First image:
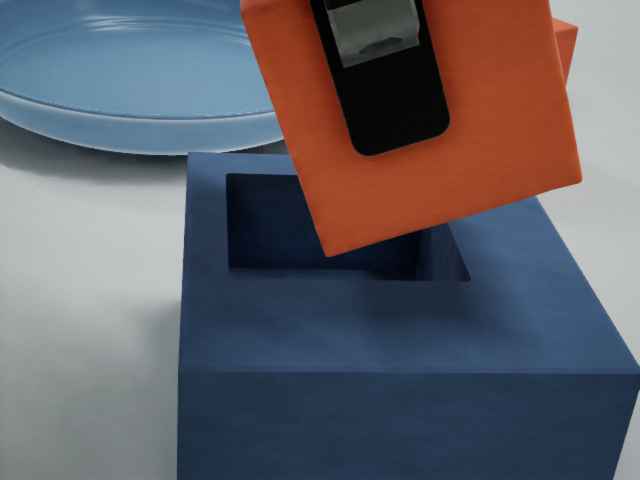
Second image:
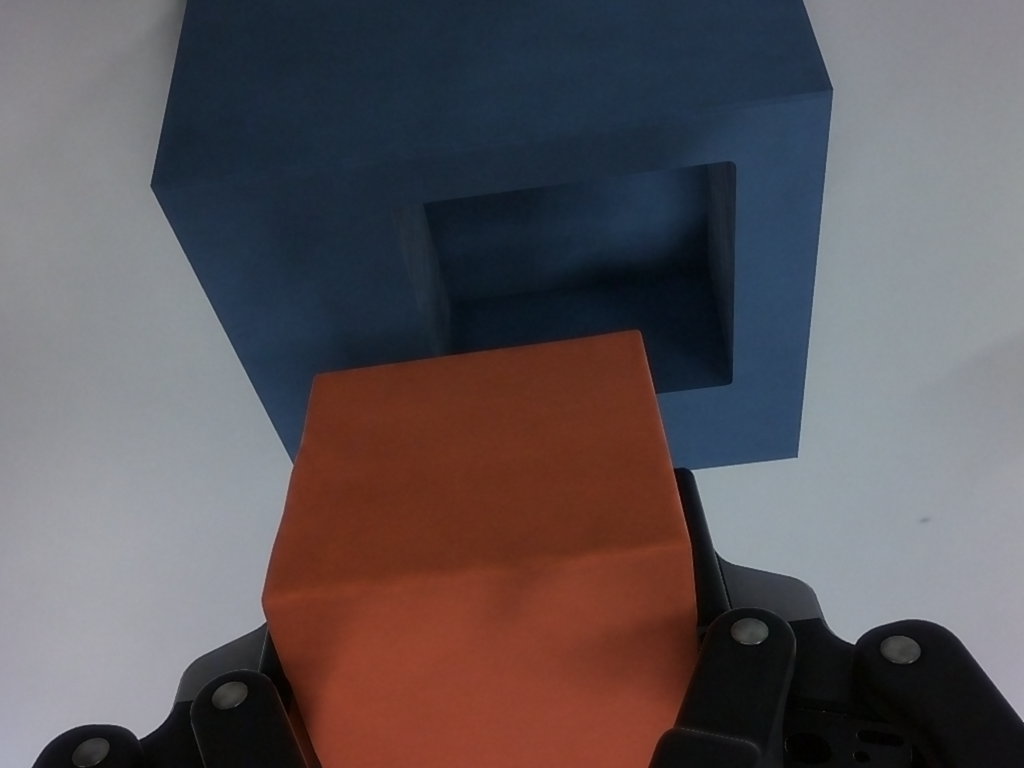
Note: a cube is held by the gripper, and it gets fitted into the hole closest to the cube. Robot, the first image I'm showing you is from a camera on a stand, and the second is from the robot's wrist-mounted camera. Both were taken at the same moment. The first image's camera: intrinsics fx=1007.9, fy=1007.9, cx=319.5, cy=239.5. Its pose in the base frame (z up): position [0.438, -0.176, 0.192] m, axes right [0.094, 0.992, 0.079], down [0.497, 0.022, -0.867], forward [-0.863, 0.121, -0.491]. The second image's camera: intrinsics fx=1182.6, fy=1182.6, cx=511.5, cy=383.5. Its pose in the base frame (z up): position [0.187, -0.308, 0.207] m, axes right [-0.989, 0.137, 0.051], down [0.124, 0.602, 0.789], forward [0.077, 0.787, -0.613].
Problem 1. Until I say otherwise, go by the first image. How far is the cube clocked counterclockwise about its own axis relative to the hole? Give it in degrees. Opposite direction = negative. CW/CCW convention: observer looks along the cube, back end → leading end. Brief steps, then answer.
Across its leading end, its midline runs from [315, 203] to [548, 134]
Matched to the hole, that would run from [315, 203] to [548, 134]
So it's rolled about 0°
So: 0

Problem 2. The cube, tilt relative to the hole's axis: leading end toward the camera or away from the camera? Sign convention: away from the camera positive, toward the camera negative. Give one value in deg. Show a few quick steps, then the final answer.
If it were straight, the cube would be seen about 65° from end-on
It's seen about 63° from end-on
Its back end leans 65 - 63 = 2° toward the camera, so its leading end points away from the camera
So: +2

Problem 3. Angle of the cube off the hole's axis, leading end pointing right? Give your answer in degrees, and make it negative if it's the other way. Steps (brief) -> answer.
Leading end at [431, 169]
10 mm back along its center line: [422, 134]
If it were straight, that would be at [436, 133]
The difference has a component of 13.7 px left
At about 3.99 px/mm, that's 13.7 / 3.99 = 3.4 mm
Its back end leans asin(3.4 / 10) = 20° that way, so its leading end points right
So: +20

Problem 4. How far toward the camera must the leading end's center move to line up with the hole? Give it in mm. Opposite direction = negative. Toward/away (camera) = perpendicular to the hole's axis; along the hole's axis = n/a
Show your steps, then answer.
The first image: leading end at [431, 169], hole at [339, 223]
The second image: leading end at [501, 486], hole at [577, 305]
Let g be the gap along the axis, d the offset away from the first image's camera, and s the offset to the right in the first image
s ≈ 22.7 mm
In the first image it looks 16.2 mm out along the axis: 0.88 g + 0.47 d - 0.02 s = 16.2
In the second image it looks -18.5 mm across the axis (right is positive): 0.98 d - 0.18 s = -18.5
Solving: g = 26.8 mm, d = -14.7 mm
So: -14.7
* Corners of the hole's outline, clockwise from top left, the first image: [225, 172], [429, 179], [472, 281], [228, 277]
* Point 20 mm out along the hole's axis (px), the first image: [345, 159]
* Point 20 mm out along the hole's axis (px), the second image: [586, 386]
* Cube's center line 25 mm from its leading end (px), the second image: [504, 572]
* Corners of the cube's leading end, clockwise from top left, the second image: [313, 372], [640, 326], [666, 586], [382, 623]
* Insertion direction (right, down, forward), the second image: [-0.05, -0.79, 0.61]
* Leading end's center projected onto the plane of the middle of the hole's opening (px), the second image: [495, 377]
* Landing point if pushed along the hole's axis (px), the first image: [417, 258]

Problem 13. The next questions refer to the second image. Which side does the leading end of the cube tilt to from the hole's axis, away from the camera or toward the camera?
Away

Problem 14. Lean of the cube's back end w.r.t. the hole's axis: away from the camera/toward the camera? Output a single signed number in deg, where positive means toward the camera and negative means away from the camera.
+20
